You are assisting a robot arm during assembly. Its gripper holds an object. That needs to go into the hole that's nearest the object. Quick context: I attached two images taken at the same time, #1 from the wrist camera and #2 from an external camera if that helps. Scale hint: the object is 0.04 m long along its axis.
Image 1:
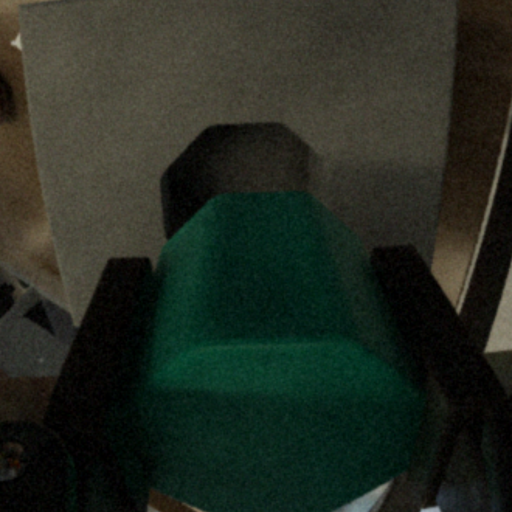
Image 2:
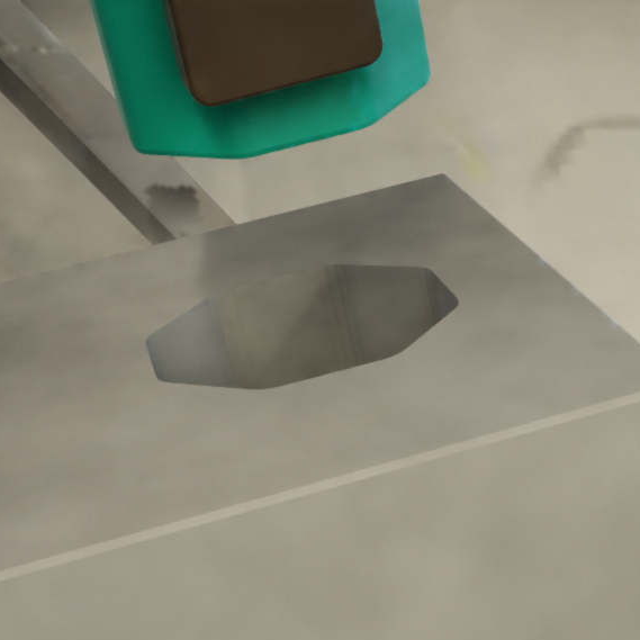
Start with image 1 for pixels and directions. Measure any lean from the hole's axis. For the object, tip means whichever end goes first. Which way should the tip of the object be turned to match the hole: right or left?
Left

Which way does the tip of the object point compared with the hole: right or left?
Right

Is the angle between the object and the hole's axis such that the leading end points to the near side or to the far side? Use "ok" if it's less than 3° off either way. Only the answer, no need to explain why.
ok

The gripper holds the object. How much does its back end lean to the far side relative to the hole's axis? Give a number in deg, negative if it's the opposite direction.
-2

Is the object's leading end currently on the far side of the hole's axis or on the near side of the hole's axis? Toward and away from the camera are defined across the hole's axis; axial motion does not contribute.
far side

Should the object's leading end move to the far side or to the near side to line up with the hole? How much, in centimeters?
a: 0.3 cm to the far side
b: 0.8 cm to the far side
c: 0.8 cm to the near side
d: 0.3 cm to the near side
d
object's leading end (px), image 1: (263, 281)
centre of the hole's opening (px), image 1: (246, 204)
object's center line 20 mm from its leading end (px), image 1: (267, 350)
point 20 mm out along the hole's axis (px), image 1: (255, 244)
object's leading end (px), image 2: (275, 100)
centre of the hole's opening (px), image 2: (300, 321)
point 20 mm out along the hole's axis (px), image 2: (266, 174)
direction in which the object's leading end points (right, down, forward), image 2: [0.16, 0.85, 0.50]
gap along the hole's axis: 2.9 cm
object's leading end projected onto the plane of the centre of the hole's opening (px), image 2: (322, 314)
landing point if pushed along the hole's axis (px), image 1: (248, 215)

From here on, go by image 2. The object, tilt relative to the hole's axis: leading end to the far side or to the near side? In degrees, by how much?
far side, 5°

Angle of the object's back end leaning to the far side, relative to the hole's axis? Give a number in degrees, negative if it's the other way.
-5
